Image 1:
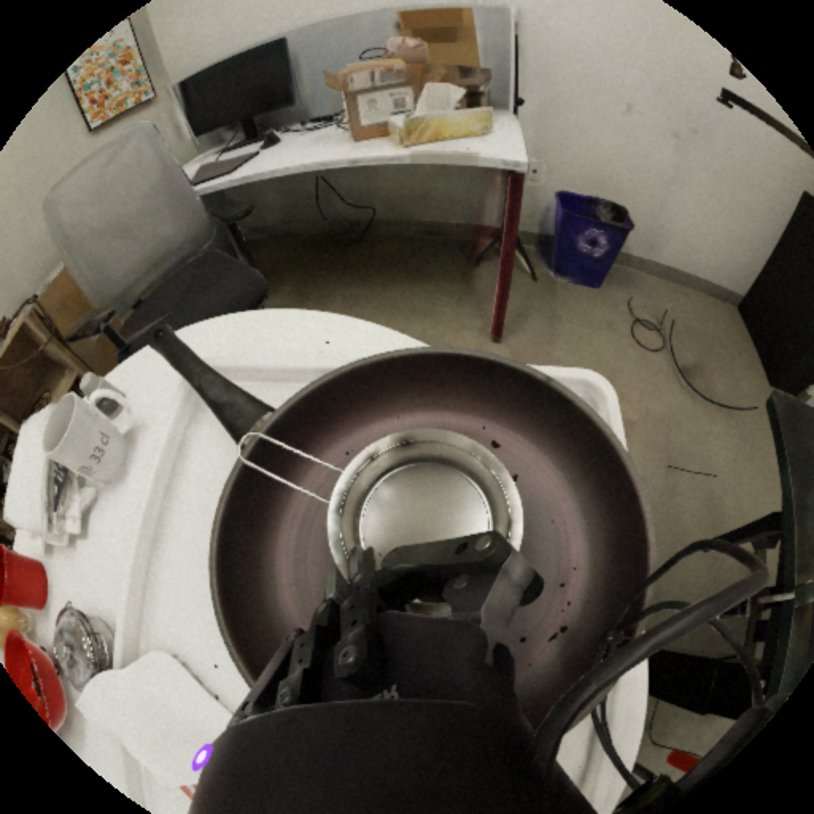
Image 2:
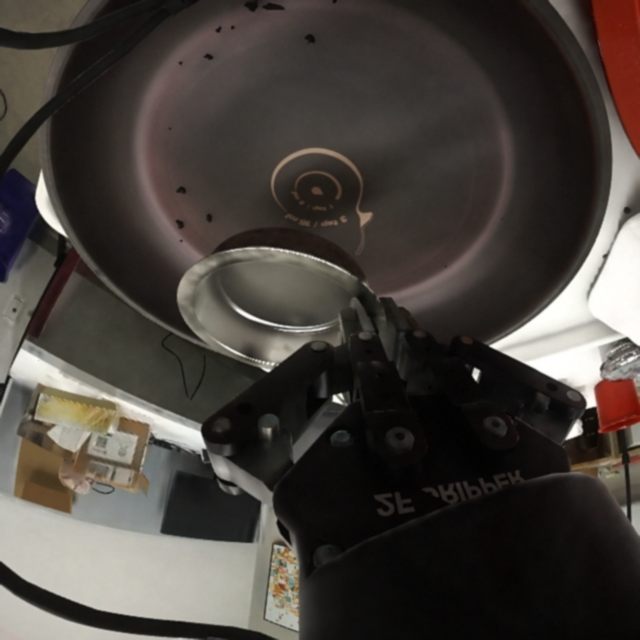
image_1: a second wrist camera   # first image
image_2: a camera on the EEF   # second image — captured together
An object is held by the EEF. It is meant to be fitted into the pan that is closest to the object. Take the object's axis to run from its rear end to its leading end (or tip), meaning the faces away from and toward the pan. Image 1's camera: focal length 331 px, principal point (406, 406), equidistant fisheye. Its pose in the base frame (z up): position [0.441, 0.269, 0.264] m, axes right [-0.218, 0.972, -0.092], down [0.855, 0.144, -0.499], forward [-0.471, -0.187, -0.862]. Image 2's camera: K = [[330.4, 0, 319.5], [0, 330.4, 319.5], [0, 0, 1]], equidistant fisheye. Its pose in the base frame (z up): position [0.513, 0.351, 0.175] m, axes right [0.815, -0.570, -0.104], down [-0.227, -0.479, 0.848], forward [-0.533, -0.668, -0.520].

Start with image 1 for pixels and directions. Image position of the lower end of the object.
(425, 525)
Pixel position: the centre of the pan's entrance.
(429, 552)
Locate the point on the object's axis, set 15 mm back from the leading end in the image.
(425, 522)
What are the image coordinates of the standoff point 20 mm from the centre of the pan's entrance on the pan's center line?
(428, 548)
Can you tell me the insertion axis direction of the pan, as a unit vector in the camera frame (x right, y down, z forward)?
[0.09, 0.50, 0.86]
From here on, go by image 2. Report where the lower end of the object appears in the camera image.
(286, 286)
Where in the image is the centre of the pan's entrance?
(304, 256)
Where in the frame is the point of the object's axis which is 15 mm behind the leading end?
(281, 309)
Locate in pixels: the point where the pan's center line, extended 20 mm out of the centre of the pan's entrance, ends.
(299, 287)
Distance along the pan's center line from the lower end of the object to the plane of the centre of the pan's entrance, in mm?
11.0 mm
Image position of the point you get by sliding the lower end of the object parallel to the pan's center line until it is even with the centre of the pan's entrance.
(289, 270)
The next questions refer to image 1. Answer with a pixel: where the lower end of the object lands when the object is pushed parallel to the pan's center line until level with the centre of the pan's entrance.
(426, 528)
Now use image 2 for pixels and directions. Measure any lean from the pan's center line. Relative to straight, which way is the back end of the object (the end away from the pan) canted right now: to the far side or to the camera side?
Camera side
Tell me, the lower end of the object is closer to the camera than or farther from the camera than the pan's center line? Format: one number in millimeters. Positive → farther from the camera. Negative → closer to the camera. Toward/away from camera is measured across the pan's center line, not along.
13.2
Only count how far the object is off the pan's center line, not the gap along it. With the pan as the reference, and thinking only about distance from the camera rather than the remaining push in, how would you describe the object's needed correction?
Closer to the camera
